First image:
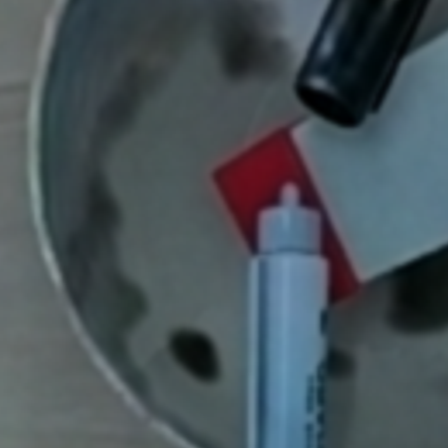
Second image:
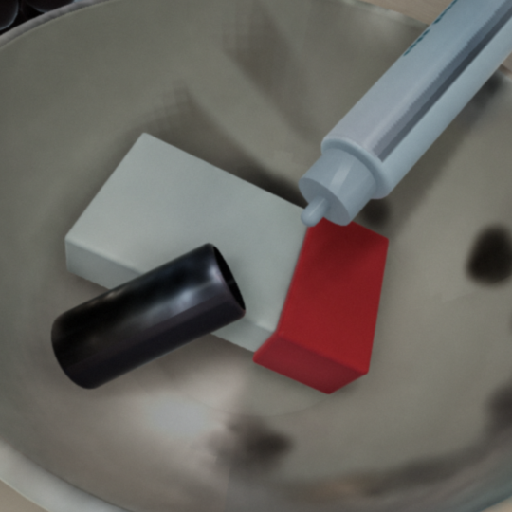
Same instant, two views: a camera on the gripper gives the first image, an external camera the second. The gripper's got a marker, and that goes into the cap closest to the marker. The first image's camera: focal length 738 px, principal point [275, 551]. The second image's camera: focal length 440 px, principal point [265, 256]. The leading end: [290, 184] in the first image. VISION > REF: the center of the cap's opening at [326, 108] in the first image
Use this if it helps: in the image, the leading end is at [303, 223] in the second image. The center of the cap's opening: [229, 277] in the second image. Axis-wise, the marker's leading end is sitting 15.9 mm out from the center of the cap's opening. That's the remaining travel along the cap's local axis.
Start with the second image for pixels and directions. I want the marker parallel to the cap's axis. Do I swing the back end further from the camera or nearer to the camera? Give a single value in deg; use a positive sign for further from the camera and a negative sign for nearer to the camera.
-13.8

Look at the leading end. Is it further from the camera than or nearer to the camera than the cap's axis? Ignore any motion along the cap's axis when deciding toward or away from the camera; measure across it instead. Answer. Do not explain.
Nearer

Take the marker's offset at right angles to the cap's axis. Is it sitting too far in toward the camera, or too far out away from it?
Too far in toward the camera

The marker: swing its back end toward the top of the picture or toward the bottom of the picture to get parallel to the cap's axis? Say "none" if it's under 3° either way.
Down

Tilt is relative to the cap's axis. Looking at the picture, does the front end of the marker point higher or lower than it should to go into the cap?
lower
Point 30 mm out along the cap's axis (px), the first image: [258, 260]
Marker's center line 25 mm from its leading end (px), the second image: [393, 124]
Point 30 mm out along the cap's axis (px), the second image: [381, 204]
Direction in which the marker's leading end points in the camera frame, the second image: [-0.66, 0.73, -0.19]
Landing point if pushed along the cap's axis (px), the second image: [219, 264]
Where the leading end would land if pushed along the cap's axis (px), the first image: [328, 98]
